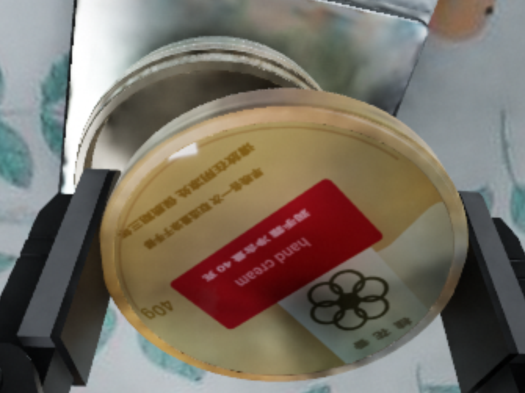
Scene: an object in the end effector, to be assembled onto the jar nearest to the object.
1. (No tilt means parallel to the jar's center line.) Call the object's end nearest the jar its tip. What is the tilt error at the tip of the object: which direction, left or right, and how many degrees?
Right, 4.5°

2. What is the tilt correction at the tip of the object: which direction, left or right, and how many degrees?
Left, 4.5°

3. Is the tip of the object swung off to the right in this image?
Yes.

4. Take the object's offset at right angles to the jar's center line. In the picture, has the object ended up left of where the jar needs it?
No

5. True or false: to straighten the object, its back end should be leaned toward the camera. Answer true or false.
true
